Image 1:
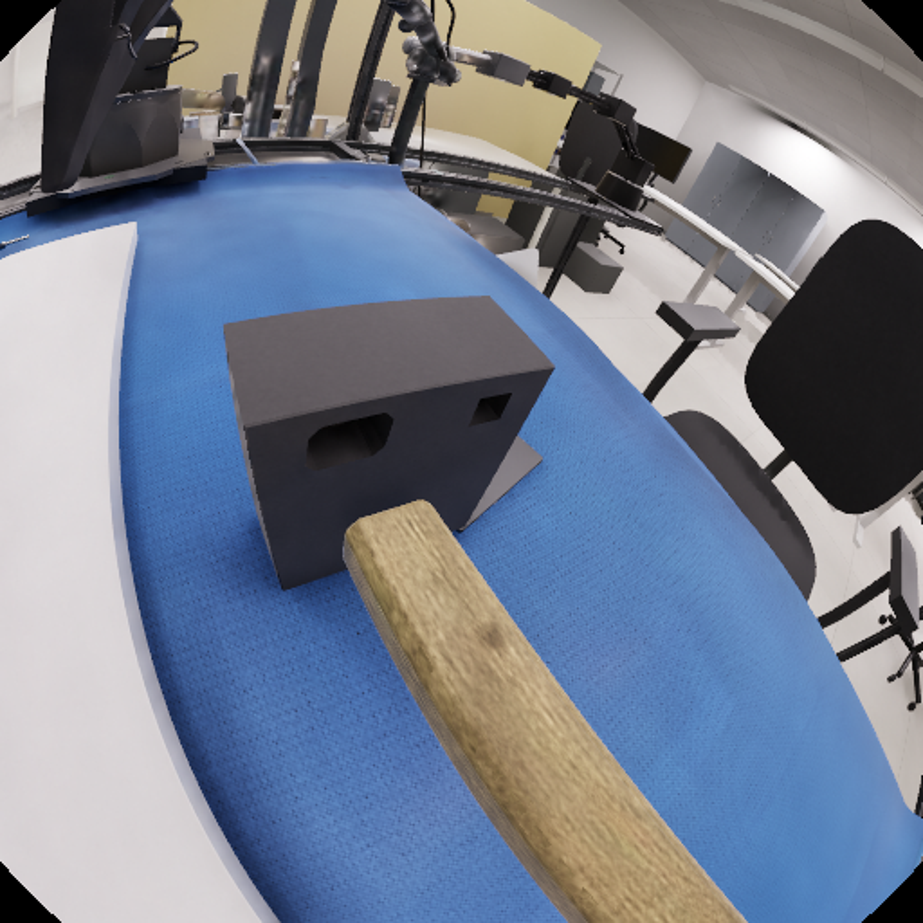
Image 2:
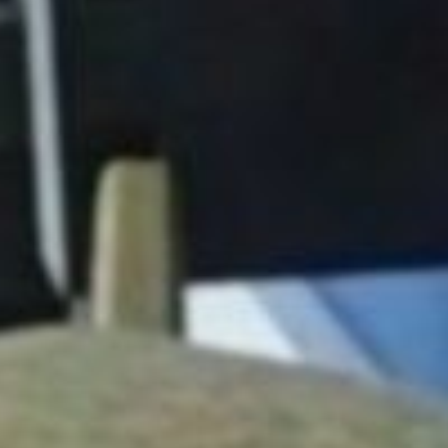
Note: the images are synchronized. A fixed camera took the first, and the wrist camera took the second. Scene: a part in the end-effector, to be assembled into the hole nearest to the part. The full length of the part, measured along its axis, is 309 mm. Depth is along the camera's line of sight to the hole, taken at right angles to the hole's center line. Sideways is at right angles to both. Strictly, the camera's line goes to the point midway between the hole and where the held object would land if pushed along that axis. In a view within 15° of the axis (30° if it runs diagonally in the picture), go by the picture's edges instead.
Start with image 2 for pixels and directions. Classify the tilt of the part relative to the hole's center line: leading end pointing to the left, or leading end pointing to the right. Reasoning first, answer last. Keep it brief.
Leading end at (144, 210)
50 mm back along its center line: (144, 297)
If it were straight, that would be at (195, 294)
The difference has a component of 45.5 px to the left
At about 7.23 px/mm, that's 45.5 / 7.23 = 6.3 mm
Its rear end leans asin(6.3 / 50) = 7° that way, so its leading end points to the right
=> Right
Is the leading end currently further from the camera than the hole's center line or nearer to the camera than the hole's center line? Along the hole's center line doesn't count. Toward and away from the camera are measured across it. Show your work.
Image 2: leading end at (144, 210), hole at (125, 177)
Image 1: leading end at (384, 527), hole at (349, 442)
Let g be the gap along the axis, d the offset away from image 2's camera, and s the offset to the right in image 2
s ≈ -0.3 mm
In image 2 it looks 5.9 mm out along the axis: 0.26 g + 0.97 d = 5.9
In image 1 it looks 16.2 mm out along the axis: 0.81 g + 0.08 d + 0.57 s = 16.2
Solving: g = 20.1 mm, d = 0.7 mm
=> Further
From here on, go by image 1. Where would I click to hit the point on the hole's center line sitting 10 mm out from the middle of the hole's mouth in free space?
(367, 482)
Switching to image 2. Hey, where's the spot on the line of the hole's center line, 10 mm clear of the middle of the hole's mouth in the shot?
(134, 190)
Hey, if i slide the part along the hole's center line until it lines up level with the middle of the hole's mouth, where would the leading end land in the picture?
(126, 181)
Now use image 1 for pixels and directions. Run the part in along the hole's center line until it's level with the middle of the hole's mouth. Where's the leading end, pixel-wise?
(345, 444)
